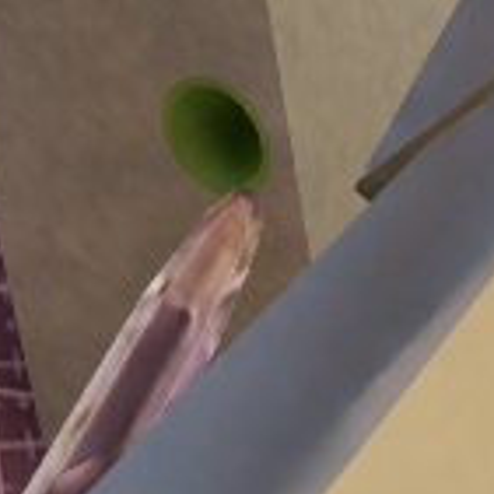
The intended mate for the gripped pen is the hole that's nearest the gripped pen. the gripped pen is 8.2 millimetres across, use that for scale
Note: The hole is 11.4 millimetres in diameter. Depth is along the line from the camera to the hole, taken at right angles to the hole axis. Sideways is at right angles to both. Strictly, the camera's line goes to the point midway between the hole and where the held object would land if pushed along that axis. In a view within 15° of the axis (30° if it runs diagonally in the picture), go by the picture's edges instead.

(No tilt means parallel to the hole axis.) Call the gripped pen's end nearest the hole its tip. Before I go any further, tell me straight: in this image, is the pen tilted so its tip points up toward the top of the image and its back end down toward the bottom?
Yes

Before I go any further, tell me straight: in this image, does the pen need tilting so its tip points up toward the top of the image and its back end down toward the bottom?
No

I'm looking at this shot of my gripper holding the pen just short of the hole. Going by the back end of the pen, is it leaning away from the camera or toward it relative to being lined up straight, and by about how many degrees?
Toward the camera, 2°

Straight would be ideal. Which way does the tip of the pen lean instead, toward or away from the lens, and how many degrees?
Away from the lens, 2°

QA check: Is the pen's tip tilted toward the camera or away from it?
The tip is tilted 2° away from the camera.

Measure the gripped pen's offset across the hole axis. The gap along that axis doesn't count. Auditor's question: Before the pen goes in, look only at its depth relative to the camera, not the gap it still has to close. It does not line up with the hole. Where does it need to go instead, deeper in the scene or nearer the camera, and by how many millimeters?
Deeper in the scene, 2.2 mm

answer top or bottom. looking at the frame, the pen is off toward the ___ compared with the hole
bottom
